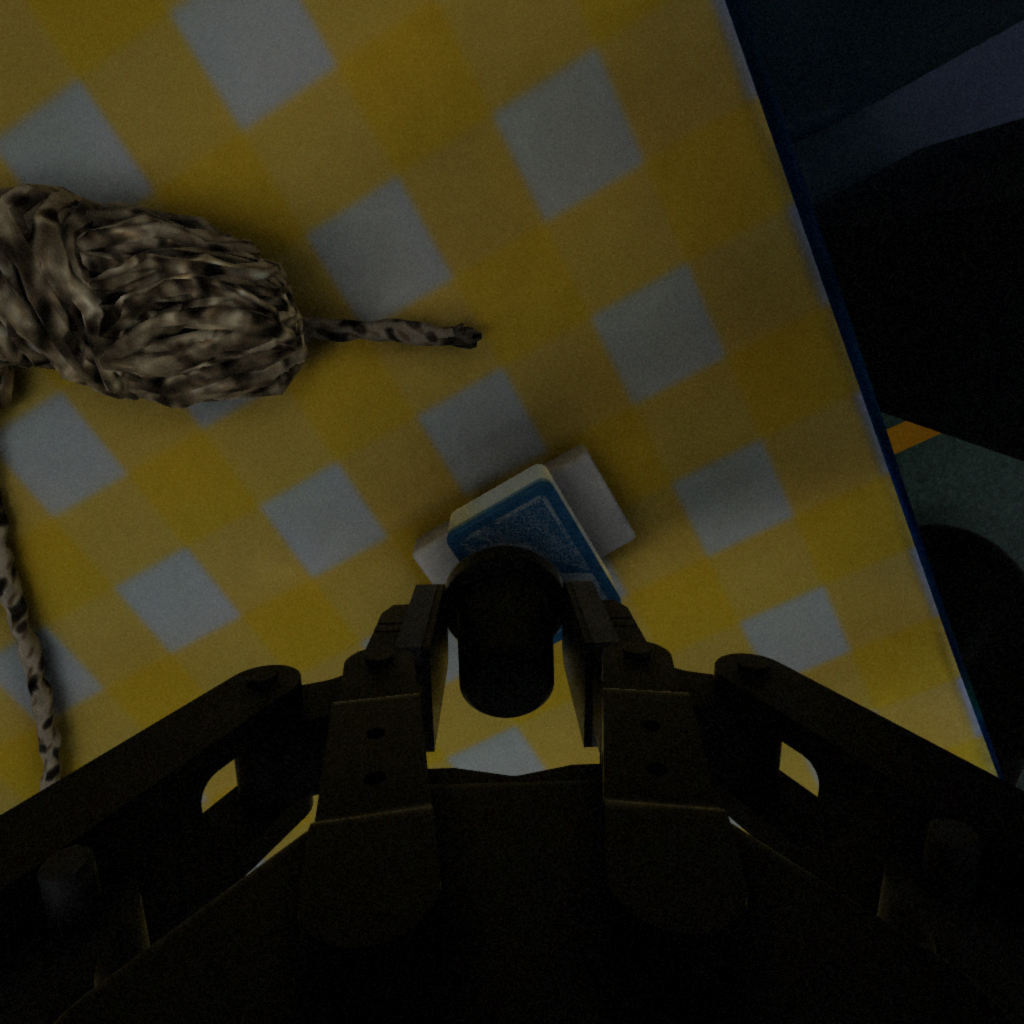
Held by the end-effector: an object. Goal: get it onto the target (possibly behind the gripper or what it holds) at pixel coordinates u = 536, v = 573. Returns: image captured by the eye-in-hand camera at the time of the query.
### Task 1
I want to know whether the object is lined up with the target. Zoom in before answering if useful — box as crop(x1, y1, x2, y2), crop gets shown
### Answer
crop(310, 370, 710, 770)
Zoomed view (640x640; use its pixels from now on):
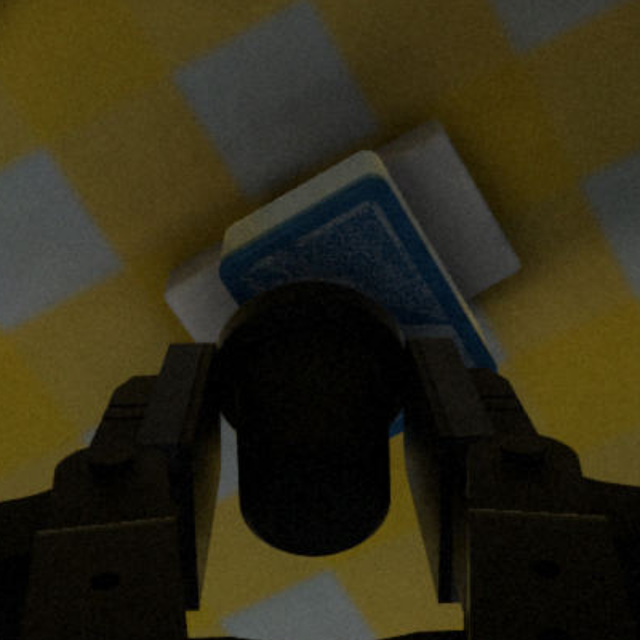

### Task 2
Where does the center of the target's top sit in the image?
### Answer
(362, 325)

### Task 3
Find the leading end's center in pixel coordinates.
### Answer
(311, 358)

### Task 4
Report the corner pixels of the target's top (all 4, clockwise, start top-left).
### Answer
(209, 268), (380, 170), (506, 380), (345, 465)

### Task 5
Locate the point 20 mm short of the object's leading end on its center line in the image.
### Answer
(313, 443)

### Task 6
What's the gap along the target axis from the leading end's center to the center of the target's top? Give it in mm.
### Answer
4.5 mm

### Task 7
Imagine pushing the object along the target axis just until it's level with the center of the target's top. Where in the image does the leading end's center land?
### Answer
(310, 345)

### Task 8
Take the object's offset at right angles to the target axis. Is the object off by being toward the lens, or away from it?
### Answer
Away from the lens, 2.6 mm.

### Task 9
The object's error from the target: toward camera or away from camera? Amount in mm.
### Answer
Away from camera, 2.6 mm.

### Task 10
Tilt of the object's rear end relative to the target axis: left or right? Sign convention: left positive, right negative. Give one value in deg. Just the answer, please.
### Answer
1

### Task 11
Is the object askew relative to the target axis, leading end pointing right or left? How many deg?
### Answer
1° right

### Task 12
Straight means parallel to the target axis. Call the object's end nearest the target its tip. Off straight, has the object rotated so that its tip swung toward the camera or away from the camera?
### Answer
Toward the camera

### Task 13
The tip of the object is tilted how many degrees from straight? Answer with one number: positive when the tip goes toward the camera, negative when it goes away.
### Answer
+10°
